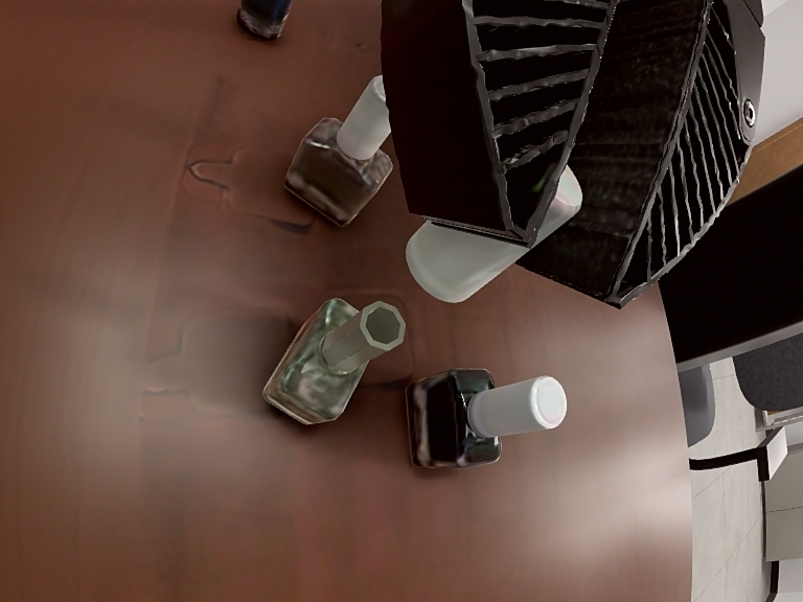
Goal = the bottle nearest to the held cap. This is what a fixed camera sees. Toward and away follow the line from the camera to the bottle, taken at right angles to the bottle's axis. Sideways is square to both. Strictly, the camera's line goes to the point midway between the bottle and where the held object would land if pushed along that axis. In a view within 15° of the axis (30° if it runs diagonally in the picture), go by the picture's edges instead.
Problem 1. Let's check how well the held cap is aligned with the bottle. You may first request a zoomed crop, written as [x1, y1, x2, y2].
[320, 160, 550, 390]
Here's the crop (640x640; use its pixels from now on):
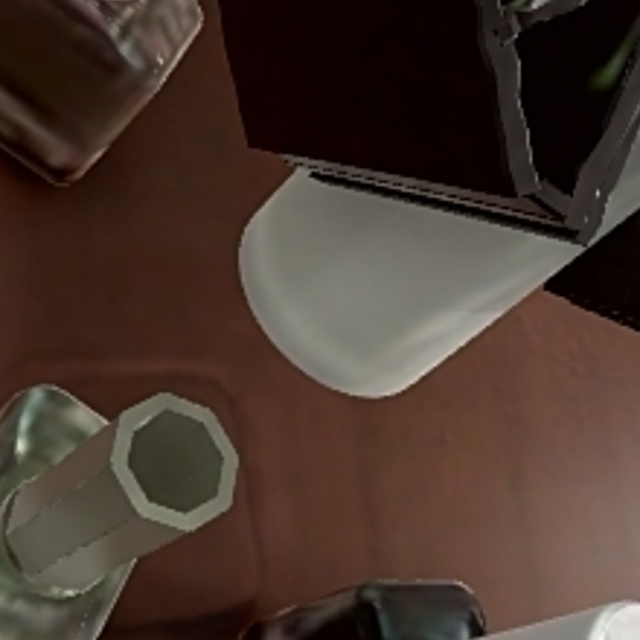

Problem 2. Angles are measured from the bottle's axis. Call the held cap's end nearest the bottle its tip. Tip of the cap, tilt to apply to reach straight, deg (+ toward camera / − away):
-5°

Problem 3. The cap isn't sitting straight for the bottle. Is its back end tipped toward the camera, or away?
Away

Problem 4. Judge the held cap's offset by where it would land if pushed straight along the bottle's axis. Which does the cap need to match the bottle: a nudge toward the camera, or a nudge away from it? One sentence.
It needs a nudge toward the camera.

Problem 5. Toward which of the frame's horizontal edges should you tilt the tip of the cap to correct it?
Toward the top edge

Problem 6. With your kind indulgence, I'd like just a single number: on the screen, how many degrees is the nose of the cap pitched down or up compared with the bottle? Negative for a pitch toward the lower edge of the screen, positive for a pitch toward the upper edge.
-5°

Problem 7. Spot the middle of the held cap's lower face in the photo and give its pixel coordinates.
(339,293)

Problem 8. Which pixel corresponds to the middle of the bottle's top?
(176,461)

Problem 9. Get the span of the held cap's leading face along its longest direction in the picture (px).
229 px

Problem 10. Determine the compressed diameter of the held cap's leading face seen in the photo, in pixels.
152 px

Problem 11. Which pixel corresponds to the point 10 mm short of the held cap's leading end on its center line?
(424,216)

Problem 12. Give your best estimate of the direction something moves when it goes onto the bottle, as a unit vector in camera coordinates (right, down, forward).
[-0.49, 0.33, 0.81]

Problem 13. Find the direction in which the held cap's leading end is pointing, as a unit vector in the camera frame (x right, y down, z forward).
[-0.49, 0.44, 0.75]

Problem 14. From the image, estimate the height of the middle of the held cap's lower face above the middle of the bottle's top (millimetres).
23.4 mm

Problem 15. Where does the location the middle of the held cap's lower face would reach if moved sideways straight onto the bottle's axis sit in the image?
(331,363)

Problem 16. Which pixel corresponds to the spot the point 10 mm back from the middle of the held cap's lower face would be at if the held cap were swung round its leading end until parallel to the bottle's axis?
(426,232)

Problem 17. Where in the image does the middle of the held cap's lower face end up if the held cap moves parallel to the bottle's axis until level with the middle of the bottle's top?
(186,401)
